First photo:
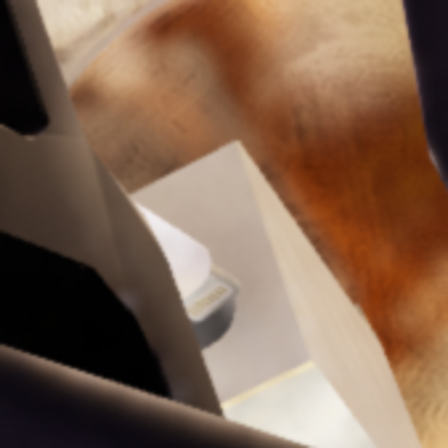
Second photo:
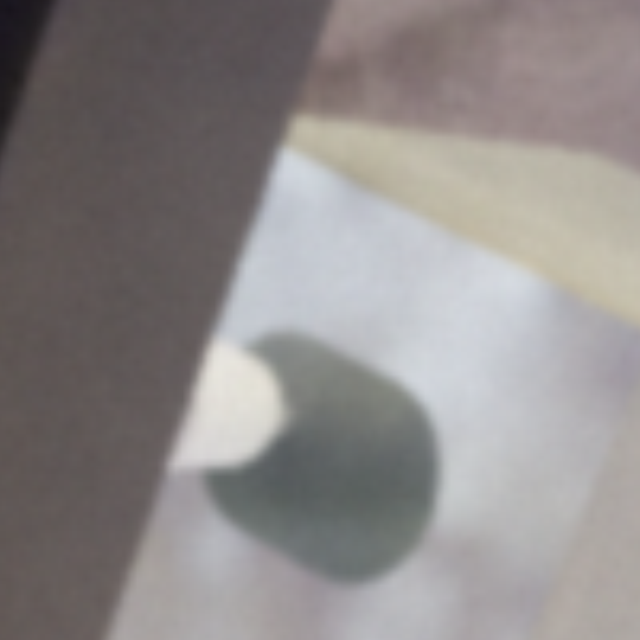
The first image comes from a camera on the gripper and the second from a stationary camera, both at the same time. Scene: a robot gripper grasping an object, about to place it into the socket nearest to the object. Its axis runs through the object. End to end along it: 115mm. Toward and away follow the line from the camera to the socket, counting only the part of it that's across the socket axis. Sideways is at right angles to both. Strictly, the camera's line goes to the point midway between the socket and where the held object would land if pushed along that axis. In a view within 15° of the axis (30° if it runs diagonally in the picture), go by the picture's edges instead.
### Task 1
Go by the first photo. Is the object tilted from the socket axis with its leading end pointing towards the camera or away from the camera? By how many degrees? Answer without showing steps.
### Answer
away, 3 deg

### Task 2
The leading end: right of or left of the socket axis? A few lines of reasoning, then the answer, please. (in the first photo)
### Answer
Leading end at [219, 303], socket at [178, 321]
Gap along the axis ≈ 0.6 mm
Pushed straight in, it lands at [222, 307]
Its miss has a component of 43.6 px right
Scale that way ≈ 9.63 px/mm
Offset = 43.6 / 9.63 = 4.5 mm
Answer: right

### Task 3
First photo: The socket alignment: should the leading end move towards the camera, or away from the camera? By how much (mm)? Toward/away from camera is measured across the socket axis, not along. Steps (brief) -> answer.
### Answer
The first photo: leading end at [219, 303], socket at [178, 321]
The second photo: leading end at [233, 393], socket at [317, 457]
Let g be the gap along the axis, d the offset away from the first photo's camera, and s the offset to the right in the first photo
s ≈ 4.5 mm
In the first photo it looks -1.2 mm out along the axis: 0.72 g + 0.69 d - 0.01 s = -1.2
In the second photo it looks -3.0 mm across the axis (down is positive): 0.99 d - 0.16 s = -3.0
Solving: g = 0.6 mm, d = -2.3 mm
Answer: away, 2.3 mm

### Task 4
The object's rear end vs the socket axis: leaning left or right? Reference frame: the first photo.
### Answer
left

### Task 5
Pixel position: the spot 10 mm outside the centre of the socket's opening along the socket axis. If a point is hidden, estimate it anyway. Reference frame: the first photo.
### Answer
[133, 263]

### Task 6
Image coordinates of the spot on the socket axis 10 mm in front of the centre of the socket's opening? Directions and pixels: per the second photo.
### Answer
[201, 457]

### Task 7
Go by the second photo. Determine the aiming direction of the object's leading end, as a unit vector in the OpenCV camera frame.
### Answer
[0.34, 0.06, 0.94]

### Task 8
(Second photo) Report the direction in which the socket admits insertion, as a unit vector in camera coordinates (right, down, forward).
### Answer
[0.58, 0.04, 0.81]

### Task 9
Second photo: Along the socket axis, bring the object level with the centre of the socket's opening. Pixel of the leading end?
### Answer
[240, 393]
